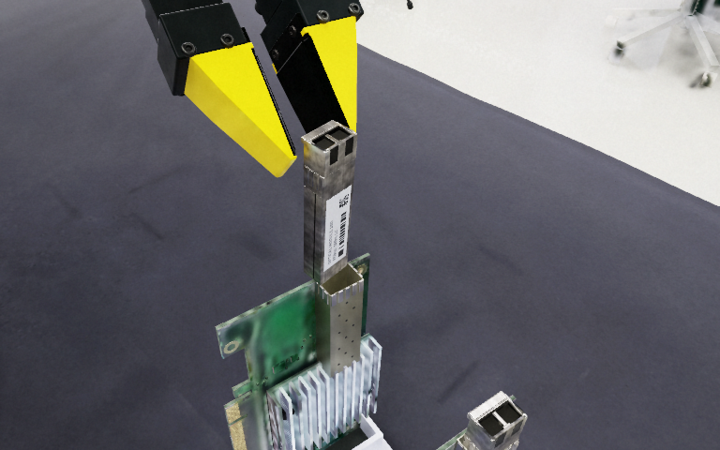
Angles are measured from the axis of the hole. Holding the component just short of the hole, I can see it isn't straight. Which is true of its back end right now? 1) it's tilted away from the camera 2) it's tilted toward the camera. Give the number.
2
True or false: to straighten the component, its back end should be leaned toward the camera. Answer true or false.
false
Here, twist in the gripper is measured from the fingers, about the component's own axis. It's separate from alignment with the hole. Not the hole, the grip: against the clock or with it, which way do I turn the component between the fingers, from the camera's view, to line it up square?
with
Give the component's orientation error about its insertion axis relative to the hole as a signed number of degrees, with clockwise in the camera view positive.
-12°
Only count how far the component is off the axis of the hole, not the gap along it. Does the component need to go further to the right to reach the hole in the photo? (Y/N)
Y
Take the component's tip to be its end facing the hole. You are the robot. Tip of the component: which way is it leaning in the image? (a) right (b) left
b
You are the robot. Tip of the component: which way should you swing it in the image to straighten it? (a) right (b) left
a
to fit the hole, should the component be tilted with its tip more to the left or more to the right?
right
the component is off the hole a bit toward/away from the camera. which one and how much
toward, 1.5 mm
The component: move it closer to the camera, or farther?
Farther
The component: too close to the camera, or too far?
Too close
